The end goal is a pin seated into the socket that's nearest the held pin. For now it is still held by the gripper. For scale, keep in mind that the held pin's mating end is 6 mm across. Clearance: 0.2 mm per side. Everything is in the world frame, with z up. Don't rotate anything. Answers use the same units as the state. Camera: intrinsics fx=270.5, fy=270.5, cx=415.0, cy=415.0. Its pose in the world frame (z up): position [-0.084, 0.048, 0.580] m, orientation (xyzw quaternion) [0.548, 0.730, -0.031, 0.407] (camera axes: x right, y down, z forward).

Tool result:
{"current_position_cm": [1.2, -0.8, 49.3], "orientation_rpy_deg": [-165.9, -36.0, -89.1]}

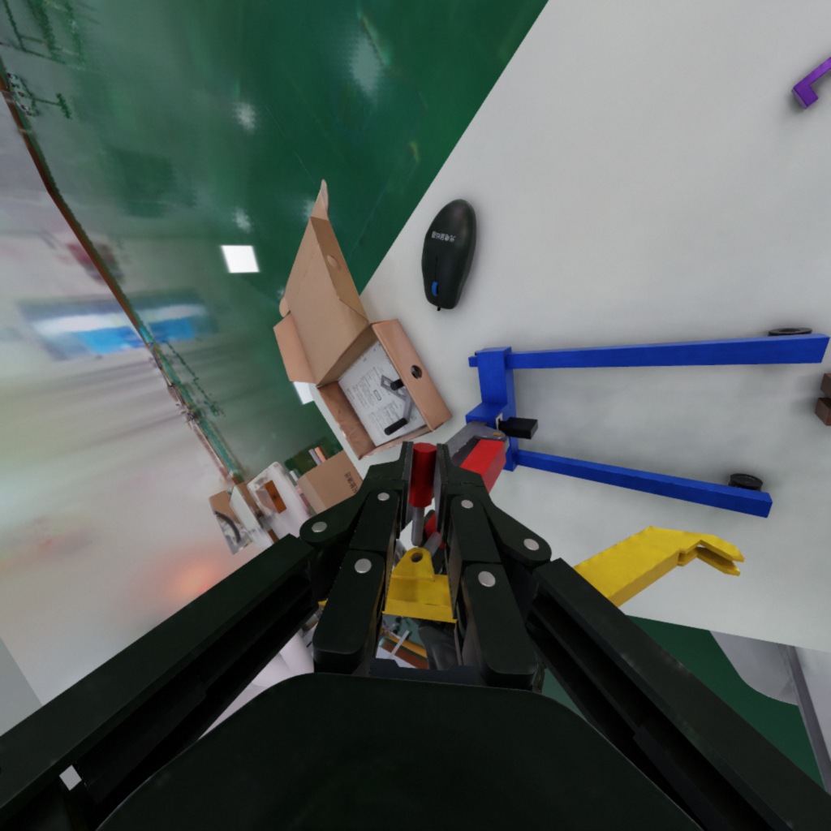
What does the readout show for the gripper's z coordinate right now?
49.3
